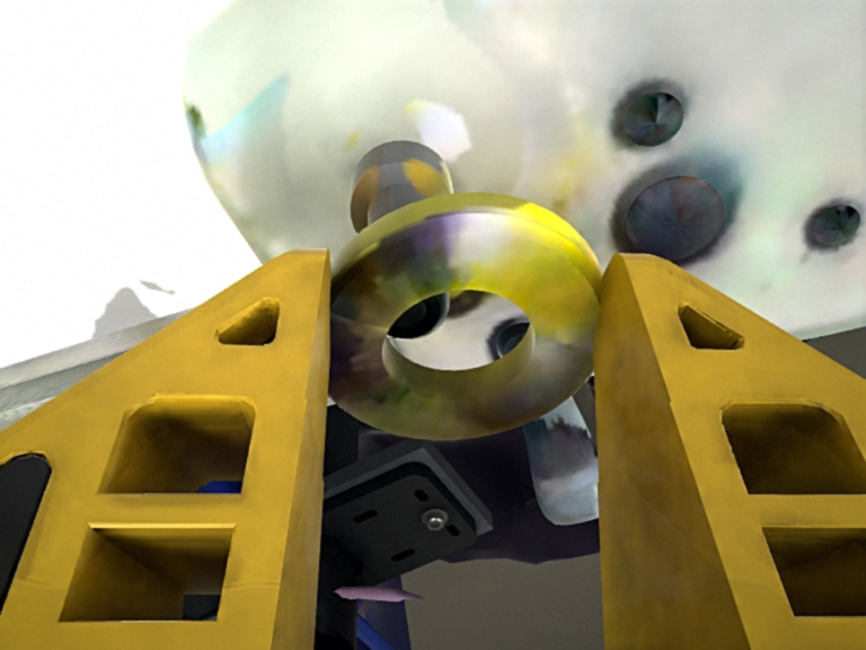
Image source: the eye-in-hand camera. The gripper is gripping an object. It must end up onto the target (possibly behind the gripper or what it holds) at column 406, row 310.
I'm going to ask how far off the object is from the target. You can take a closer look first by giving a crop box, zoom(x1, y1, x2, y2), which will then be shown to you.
zoom(270, 80, 750, 560)
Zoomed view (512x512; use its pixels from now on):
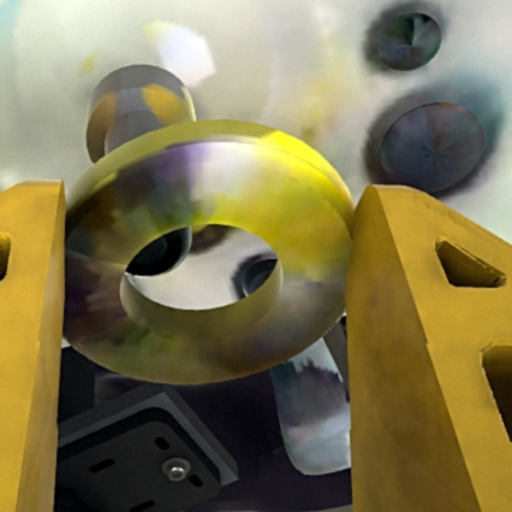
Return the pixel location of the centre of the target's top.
(145, 245)
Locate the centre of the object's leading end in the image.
(196, 251)
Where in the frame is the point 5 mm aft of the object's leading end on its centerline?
(198, 282)
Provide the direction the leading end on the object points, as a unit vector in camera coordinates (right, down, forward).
[-0.03, -0.68, 0.74]
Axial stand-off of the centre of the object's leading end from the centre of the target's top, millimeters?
4.1 mm
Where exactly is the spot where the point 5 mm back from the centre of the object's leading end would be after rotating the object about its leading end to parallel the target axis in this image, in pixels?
(199, 279)
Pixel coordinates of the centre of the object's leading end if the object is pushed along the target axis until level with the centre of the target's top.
(194, 230)
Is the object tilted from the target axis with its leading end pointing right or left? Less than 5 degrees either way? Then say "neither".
neither
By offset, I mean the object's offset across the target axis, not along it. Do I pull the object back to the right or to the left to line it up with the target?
left
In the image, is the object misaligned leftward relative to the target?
No
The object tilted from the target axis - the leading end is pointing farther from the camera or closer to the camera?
Closer
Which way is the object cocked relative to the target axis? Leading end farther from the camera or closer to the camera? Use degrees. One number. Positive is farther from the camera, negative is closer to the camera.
-5
